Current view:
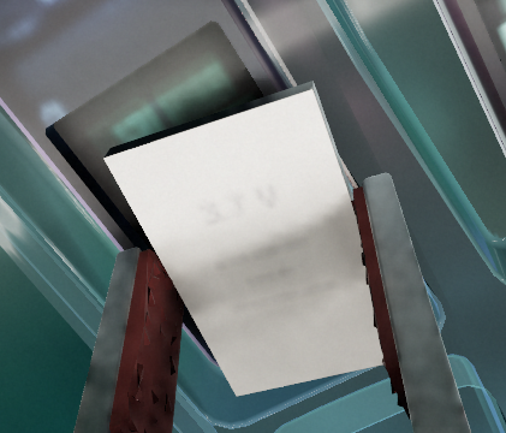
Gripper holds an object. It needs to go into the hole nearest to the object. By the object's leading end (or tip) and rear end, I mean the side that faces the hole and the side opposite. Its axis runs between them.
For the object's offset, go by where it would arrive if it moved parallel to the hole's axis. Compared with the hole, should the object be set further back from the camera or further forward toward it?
Further forward
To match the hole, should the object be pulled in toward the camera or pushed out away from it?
Pulled in
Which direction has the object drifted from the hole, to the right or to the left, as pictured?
It has drifted to the right.
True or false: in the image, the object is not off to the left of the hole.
True
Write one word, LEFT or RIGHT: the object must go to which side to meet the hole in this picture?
LEFT
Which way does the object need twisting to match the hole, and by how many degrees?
Counterclockwise, 12°
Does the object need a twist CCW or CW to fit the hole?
It needs a 12° twist CCW.
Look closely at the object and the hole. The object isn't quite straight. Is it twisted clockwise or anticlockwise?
clockwise
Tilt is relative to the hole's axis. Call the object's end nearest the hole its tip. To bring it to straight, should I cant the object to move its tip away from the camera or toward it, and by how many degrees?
Tip away from the camera, 5°
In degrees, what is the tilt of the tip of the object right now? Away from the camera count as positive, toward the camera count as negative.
-5°
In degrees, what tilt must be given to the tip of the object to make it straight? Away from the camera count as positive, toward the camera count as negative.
+5°
